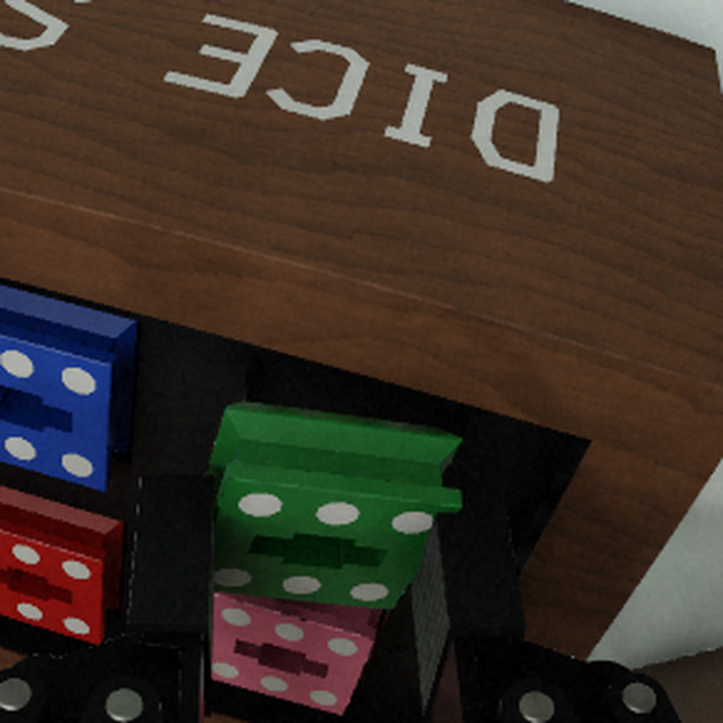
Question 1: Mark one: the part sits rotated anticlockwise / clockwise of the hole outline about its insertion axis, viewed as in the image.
clockwise
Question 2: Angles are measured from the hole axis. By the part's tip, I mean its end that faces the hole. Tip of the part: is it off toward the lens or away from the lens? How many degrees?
Toward the lens, 6°
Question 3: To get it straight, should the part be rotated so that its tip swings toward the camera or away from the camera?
Away from the camera
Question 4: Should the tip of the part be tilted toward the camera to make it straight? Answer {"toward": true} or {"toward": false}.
{"toward": false}
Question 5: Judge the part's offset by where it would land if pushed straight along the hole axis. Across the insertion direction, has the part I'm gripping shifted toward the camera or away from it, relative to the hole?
It has shifted toward the camera.
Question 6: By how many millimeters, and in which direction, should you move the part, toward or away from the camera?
11.4 mm away from the camera
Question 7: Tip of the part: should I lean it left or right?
Right.
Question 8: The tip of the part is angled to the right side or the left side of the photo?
It is angled to the left side.
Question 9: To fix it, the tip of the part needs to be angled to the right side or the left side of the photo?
It needs to be angled to the right side.
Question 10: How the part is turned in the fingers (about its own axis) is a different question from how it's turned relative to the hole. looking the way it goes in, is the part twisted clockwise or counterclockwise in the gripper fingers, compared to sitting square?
clockwise
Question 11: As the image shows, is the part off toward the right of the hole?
No
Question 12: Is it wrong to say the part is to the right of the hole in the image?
Yes
